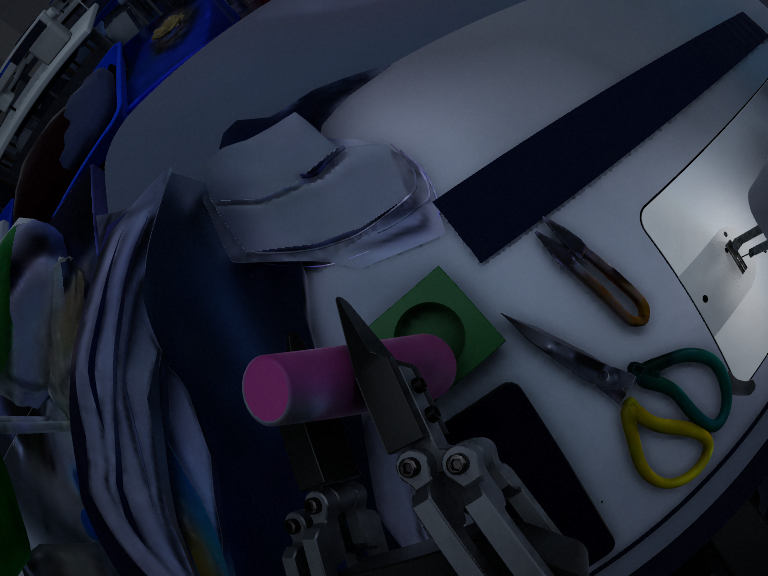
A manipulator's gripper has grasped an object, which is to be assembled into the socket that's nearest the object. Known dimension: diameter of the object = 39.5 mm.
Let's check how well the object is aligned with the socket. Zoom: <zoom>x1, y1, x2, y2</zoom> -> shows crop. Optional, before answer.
<zoom>270, 220, 550, 500</zoom>
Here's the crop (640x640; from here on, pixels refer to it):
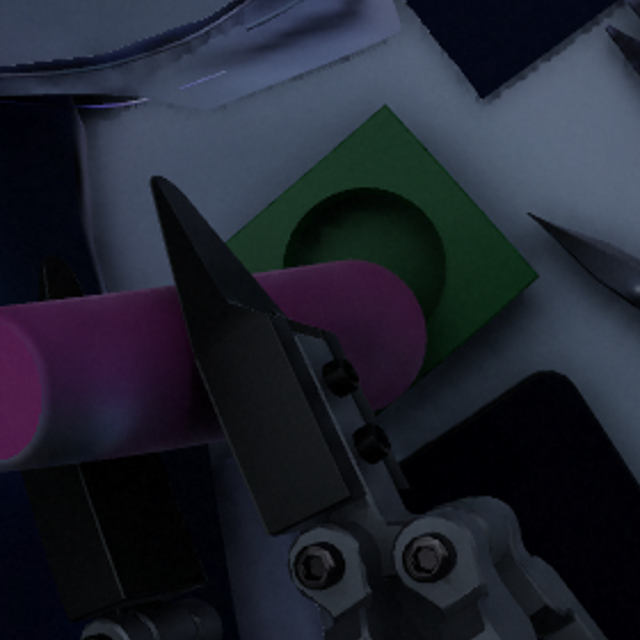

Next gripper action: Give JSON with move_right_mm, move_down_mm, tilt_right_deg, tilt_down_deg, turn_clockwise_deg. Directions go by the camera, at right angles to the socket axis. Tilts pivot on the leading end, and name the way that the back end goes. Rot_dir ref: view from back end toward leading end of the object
{"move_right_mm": 2.7, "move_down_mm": -17.9, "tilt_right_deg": 12, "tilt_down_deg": -2, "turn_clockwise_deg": 0}

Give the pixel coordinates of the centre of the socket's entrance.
(363, 269)

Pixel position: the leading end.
(350, 337)

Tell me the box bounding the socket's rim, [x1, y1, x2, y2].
[283, 188, 446, 351]

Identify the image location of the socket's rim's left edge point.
(282, 270)

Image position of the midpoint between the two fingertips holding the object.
(105, 219)

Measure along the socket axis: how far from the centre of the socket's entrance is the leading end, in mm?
Unclear when looking along the axis: roughly 5 to 27 mm. A look from the side would help.

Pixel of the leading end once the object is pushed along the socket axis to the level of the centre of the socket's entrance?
(354, 336)

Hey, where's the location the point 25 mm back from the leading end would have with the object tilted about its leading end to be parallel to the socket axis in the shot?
(337, 339)
